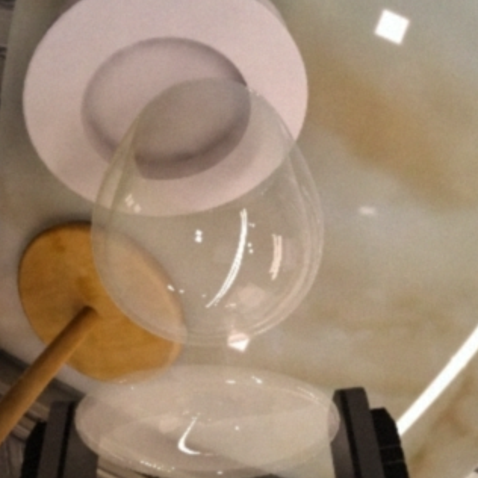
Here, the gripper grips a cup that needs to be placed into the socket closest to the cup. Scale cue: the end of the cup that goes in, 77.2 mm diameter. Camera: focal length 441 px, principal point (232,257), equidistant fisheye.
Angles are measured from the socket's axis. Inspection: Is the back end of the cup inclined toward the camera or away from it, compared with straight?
The back end is inclined 8° toward the camera.

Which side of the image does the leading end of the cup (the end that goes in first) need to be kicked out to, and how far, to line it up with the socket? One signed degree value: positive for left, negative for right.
6°

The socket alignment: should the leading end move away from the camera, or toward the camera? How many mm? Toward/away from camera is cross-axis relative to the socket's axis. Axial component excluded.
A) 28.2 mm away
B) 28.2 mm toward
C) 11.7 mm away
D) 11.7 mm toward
D

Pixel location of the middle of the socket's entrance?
(166,115)

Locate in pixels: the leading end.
(208,150)

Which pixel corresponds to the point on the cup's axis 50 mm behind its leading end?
(207,215)

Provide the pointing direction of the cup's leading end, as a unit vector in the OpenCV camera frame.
[-0.04, -0.69, 0.73]

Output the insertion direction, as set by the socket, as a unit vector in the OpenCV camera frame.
[-0.14, -0.77, 0.62]

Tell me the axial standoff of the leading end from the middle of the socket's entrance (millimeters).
16.3 mm

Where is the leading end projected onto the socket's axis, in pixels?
(166,134)

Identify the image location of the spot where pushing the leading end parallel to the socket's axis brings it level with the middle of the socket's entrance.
(205,130)

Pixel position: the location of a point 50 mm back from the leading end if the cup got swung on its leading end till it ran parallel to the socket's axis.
(221,228)
